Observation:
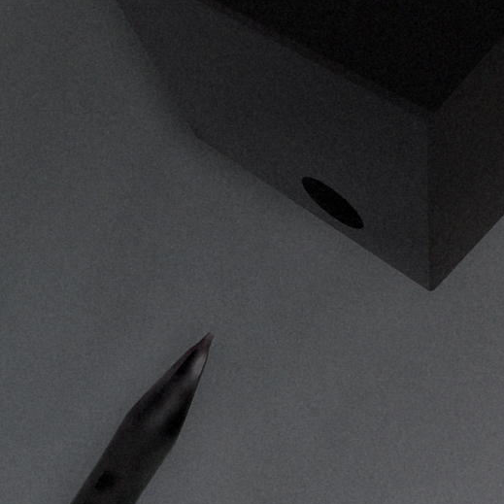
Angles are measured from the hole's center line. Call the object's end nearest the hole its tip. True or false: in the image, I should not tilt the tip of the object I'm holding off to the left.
True

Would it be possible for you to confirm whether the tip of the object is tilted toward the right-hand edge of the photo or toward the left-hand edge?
It is tilted toward the left-hand edge.

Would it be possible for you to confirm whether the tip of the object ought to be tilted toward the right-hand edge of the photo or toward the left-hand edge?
It ought to be tilted toward the right-hand edge.

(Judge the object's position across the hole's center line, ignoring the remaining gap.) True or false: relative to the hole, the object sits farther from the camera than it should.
True

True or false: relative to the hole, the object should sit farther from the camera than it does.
False

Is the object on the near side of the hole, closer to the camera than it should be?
No

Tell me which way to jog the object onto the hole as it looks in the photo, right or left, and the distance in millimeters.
Right, 0.7 millimeters
